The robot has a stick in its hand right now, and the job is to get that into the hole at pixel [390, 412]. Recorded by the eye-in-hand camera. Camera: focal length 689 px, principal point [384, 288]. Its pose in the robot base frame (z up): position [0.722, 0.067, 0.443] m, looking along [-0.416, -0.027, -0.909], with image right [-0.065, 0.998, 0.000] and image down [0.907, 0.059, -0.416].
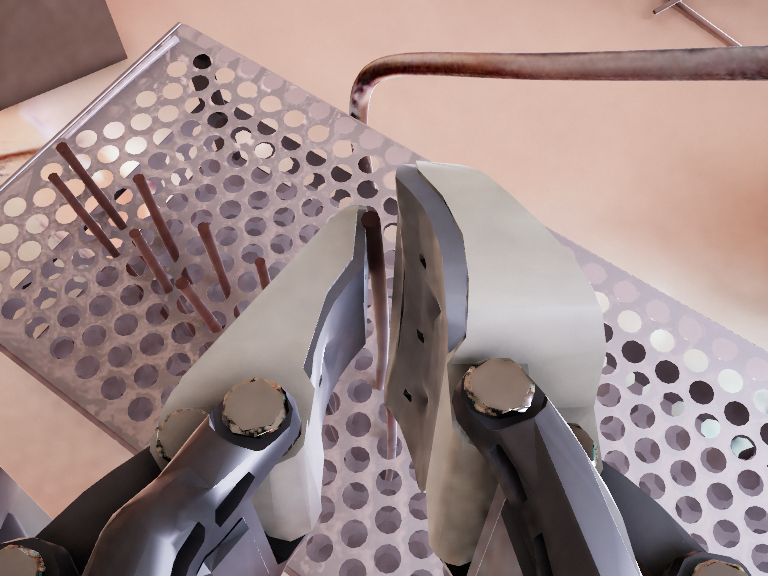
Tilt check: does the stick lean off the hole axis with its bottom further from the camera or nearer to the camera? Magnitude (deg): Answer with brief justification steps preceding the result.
Bottom at [379, 386]
50 mm back along its center line: [377, 340]
If it were straight, that would be at [378, 330]
The difference has a component of 10.7 px nearer to the camera
At about 3.69 px/mm, that's 10.7 / 3.69 = 2.9 mm
Its back end leans asin(2.9 / 50) = 3° that way, so its bottom points further from the camera
Answer: further, 3°
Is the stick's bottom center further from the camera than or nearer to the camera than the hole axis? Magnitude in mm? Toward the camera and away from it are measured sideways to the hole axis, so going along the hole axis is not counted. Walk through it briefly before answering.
Bottom at [379, 386], hole at [390, 412]
Gap along the axis ≈ 0.8 mm
Pushed straight in, it lands at [380, 387]
Its miss has a component of 25.2 px further from the camera
Scale that way ≈ 3.06 px/mm
Offset = 25.2 / 3.06 = 8.2 mm
Answer: further, 8.2 mm
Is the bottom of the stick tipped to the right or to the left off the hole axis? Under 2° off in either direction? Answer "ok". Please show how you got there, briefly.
Bottom at [379, 386]
50 mm back along its center line: [377, 340]
If it were straight, that would be at [378, 330]
The difference has a component of 1.4 px to the left
At about 3.94 px/mm, that's 1.4 / 3.94 = 0.4 mm
Its back end leans asin(0.4 / 50) = 0° that way
Answer: ok
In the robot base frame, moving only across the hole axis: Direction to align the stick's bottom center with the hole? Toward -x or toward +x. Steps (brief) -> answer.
Move to the right ≈ 3.3 mm, along [-0.06, 1.00, 0.00]
Move further from the camera ≈ -8.2 mm, along [-1.00, -0.06, 0.00]
x: 3.3 × -0.06 + -8.2 × -1.0 = 8.0 mm
Answer: +x
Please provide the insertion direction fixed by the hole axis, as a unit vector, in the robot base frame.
[0.00, 0.00, -1.00]
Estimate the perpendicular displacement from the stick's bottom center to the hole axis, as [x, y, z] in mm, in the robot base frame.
[8.0, 3.8, 0.0]
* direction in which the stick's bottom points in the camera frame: [0.01, 0.36, 0.93]
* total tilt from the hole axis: 3°
